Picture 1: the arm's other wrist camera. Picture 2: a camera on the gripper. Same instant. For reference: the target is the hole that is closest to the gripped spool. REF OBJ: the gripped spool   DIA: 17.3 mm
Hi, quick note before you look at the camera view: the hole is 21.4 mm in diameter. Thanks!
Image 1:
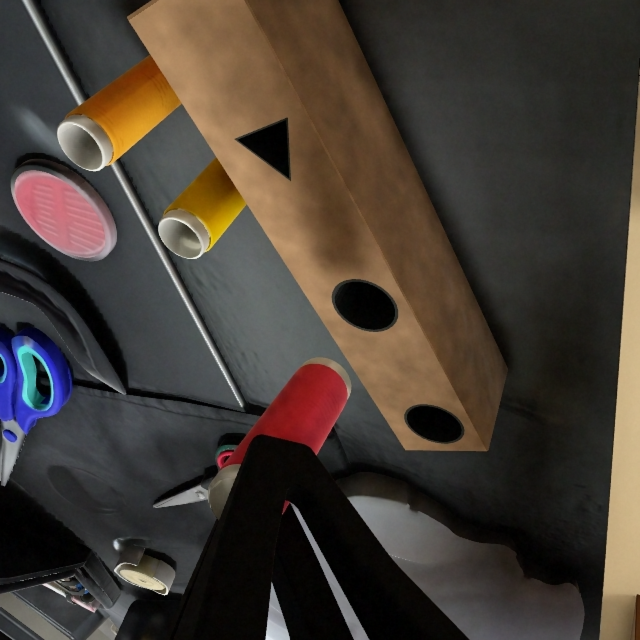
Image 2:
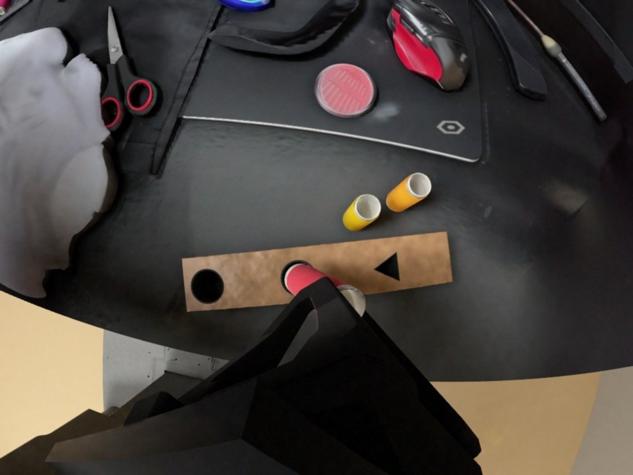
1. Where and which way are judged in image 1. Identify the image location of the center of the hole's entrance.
[364, 306]

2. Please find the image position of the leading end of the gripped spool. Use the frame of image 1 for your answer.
[324, 382]

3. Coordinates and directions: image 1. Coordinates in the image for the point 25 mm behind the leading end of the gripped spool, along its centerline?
[294, 427]

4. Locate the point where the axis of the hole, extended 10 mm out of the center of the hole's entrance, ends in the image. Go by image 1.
[354, 326]

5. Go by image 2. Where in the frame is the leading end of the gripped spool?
[299, 278]

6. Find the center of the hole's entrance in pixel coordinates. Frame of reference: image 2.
[298, 278]

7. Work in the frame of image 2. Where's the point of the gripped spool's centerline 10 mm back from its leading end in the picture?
[305, 282]

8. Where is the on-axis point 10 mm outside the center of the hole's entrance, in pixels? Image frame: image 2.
[298, 278]

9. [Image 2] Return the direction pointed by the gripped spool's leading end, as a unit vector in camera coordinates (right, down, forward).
[-0.37, -0.08, 0.93]

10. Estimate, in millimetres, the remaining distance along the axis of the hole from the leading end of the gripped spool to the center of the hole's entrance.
34.7 mm

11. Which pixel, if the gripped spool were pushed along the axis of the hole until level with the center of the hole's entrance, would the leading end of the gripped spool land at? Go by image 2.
[299, 277]

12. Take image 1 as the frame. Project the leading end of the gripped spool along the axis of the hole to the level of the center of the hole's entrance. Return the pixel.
[362, 305]

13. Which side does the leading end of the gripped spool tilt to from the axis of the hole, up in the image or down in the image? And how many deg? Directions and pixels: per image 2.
Up, 10°

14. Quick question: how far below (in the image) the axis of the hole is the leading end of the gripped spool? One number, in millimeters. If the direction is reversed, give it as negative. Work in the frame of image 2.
-0.5

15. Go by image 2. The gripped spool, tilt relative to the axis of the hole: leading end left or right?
Left

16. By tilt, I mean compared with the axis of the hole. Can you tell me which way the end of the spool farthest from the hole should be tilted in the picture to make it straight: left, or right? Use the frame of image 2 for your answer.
Left

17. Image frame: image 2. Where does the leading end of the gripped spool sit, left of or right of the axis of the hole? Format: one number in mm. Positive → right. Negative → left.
0.4
